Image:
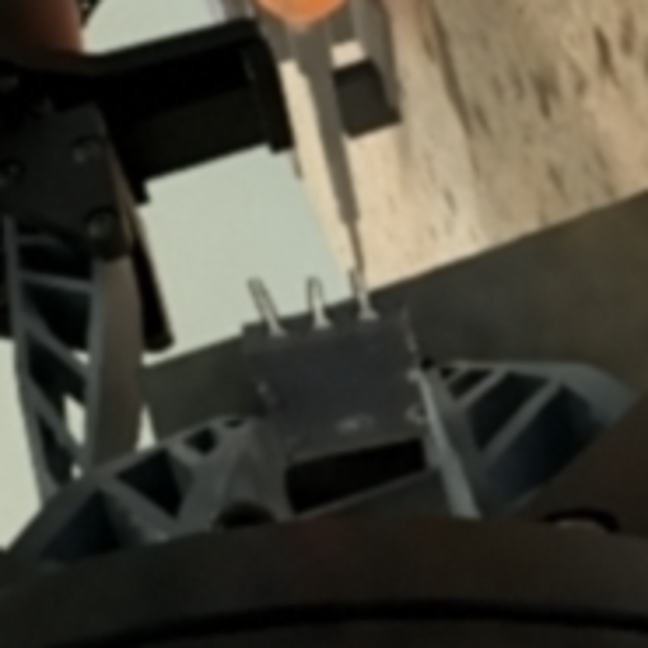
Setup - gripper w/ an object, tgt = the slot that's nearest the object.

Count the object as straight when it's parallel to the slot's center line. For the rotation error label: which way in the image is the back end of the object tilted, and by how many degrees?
Left, 3°

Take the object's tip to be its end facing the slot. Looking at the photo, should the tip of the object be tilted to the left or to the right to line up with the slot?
To the left.

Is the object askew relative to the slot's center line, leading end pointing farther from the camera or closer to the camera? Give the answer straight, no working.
Closer

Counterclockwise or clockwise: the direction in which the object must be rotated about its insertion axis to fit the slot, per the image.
counterclockwise

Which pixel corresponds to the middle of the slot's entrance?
[357, 468]

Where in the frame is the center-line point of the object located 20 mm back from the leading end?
[331, 349]

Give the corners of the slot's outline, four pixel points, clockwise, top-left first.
[274, 471], [421, 420], [441, 464], [290, 517]

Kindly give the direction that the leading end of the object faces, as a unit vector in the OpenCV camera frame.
[0.17, 0.75, 0.64]

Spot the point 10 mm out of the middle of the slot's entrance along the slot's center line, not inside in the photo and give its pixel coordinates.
[349, 437]

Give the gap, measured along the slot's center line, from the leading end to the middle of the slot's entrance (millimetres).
9

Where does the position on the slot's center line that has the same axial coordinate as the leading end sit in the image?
[349, 439]

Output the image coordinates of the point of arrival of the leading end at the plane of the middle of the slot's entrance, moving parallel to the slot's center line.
[369, 462]
